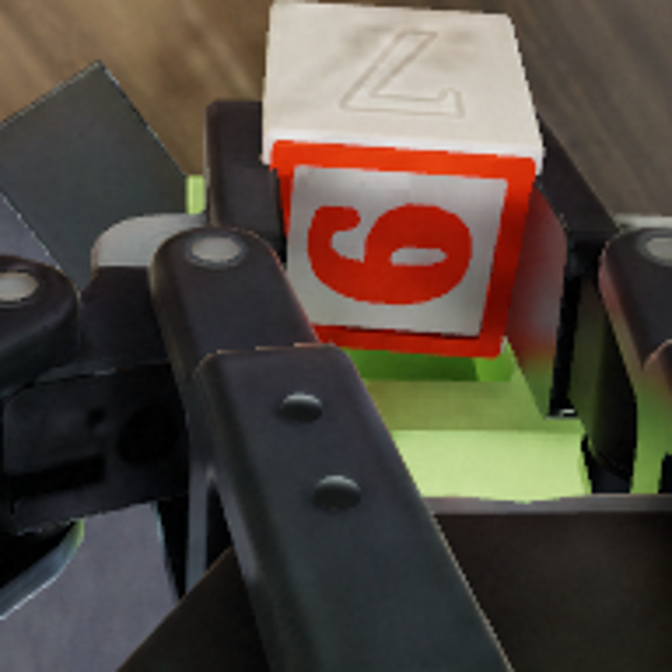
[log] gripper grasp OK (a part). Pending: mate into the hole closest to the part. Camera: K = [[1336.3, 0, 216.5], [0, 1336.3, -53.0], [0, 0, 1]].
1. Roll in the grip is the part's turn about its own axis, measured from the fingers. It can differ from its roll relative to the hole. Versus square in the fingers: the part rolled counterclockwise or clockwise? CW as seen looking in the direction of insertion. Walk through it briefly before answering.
Across its leading end, its midline runs from (252, 261) to (491, 278)
Square in the fingers, that would run from (252, 269) to (489, 270)
So it's rolled about 6° clockwise
So: clockwise
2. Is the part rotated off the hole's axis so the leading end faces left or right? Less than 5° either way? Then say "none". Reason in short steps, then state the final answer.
Leading end at (371, 269)
30 mm back along its center line: (395, 70)
If it were straight, that would be at (392, 70)
The difference has a component of 3.0 px right
At about 8.68 px/mm, that's 3.0 / 8.68 = 0.3 mm
Its tail end leans asin(0.3 / 30) = 1° that way, so its leading end points left
So: none
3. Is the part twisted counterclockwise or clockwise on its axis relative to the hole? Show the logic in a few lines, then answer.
Across its leading end, its midline runs from (252, 261) to (491, 278)
Matched to the hole, that would run from (252, 266) to (489, 272)
So it's rolled about 4° clockwise
So: clockwise
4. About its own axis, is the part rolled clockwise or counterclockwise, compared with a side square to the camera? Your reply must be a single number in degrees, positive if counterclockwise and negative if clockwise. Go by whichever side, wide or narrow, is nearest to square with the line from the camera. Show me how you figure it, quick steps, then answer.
Across its leading end, its midline runs from (252, 261) to (491, 278)
Square to the camera, that would run from (253, 252) to (491, 288)
So it's rolled about 7° counterclockwise
So: 7
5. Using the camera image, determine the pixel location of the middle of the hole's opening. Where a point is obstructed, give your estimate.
(369, 287)
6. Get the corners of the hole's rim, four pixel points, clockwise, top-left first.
(243, 206), (471, 210), (518, 382), (249, 378)
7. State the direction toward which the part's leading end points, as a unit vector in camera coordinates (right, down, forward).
[-0.04, 0.89, 0.46]
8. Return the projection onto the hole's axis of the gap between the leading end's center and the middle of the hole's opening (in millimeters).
2.3
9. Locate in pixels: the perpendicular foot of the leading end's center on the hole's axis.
(371, 273)
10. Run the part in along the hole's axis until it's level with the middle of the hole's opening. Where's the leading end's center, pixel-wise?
(369, 283)
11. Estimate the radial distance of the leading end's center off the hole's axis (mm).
0.7
